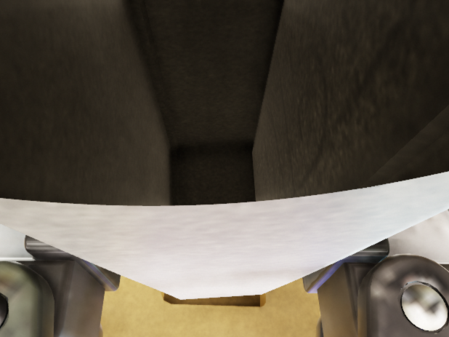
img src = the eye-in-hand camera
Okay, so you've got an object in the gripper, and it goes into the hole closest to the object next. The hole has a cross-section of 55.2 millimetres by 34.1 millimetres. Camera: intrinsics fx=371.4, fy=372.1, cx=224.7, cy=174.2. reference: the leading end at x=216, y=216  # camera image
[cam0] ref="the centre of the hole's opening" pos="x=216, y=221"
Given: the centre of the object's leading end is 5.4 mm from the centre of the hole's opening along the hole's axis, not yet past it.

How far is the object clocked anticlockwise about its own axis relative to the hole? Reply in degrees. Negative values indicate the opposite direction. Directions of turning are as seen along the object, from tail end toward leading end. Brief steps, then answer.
Across its leading end, its midline runs from x=172, y=219 to x=259, y=214
Matched to the hole, that would run from x=172, y=215 to x=259, y=217
So it's rolled about 5° anticlockwise
Final answer: 5

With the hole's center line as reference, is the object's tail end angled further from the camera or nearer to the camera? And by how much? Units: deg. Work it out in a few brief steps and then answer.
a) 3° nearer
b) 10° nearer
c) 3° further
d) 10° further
If it were straight, the object would be seen about 24° from end-on
It's seen about 14° from end-on
Its tail end leans 24 - 14 = 10° nearer to the camera, so its leading end points further from the camera
Final answer: b
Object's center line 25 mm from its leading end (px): x=215, y=193
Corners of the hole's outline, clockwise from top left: x=173, y=152, x=262, y=156, x=268, y=307, x=158, y=303
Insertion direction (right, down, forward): [-0.07, 0.50, 0.86]
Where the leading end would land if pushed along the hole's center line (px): x=215, y=222
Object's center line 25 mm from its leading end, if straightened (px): x=220, y=179
